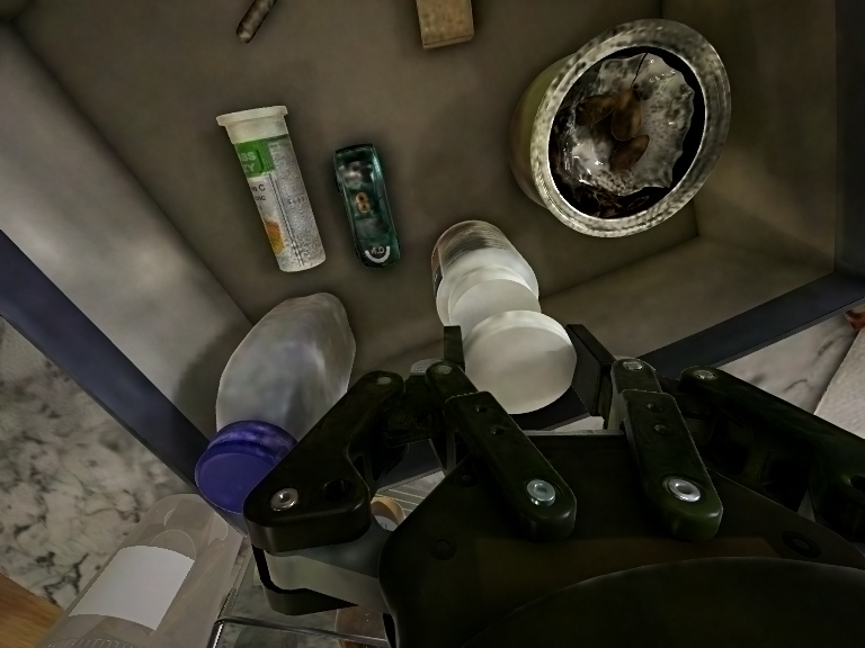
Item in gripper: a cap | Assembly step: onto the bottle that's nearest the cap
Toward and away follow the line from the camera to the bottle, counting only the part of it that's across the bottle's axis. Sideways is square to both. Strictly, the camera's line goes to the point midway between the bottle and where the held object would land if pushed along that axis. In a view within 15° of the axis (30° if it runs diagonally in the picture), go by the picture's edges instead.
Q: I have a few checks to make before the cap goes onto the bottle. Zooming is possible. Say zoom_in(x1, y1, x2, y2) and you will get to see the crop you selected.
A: zoom_in(400, 240, 620, 460)
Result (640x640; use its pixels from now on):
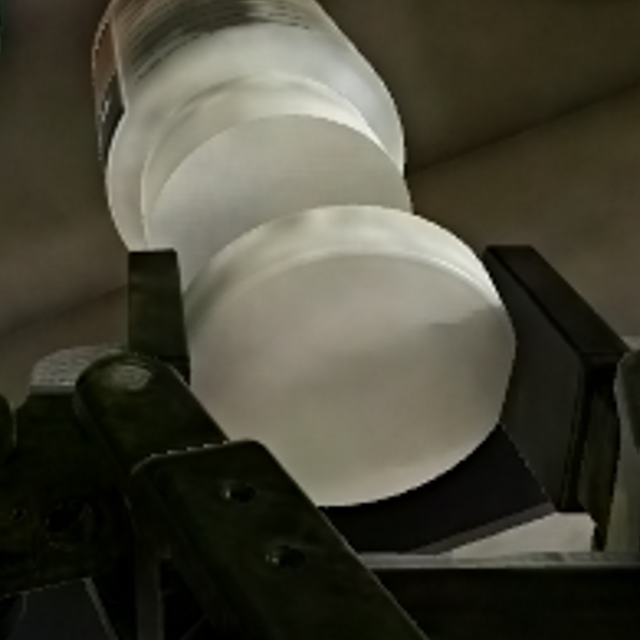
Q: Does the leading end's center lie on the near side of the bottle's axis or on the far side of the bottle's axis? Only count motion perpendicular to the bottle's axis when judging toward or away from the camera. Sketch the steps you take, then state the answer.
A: Leading end at (330,341), bottle at (280,238)
Gap along the axis ≈ 17.6 mm
Pushed straight on, it lands at (307,282)
Its miss has a component of 50.8 px to the far side
Scale that way ≈ 5.57 px/mm
Offset = 50.8 / 5.57 = 9.1 mm
=> far side
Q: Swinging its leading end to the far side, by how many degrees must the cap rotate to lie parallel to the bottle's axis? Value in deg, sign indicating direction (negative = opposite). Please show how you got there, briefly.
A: If it were straight, the cap would be seen about 34° from end-on
It's seen about 40° from end-on
Its tail end leans 40 - 34 = 6° to the far side, so its leading end points to the near side
=> 6
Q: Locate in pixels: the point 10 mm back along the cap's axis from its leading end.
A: (343,387)
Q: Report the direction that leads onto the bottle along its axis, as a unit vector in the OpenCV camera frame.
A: [-0.03, -0.45, 0.89]
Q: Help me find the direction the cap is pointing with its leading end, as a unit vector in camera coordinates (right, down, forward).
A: [0.00, -0.56, 0.83]
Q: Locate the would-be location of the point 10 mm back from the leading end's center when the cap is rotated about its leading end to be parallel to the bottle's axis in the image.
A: (346,380)
